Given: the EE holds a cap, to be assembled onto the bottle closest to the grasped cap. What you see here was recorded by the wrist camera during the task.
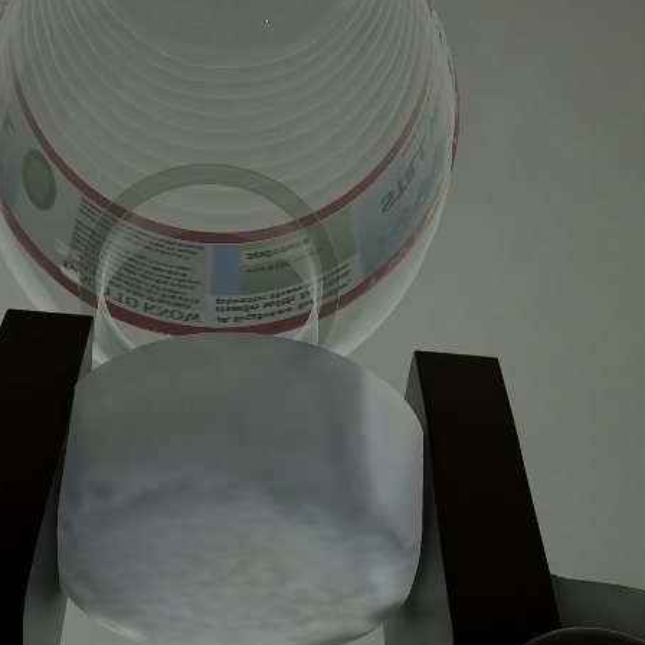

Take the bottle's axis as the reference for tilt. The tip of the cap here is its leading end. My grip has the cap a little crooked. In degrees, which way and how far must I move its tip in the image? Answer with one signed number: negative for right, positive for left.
2.0°
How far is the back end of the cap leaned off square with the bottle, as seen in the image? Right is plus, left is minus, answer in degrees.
-2.0°
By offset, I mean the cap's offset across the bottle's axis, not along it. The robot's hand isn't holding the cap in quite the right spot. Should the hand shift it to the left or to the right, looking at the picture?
It should shift it to the left.
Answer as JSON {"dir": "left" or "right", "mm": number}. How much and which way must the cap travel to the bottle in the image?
{"dir": "left", "mm": 3.2}
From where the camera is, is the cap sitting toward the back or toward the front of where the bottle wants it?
front
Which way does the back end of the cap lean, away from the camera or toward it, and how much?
Away from the camera, 22.2 degrees.
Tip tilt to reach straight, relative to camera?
22.2° away from the camera.
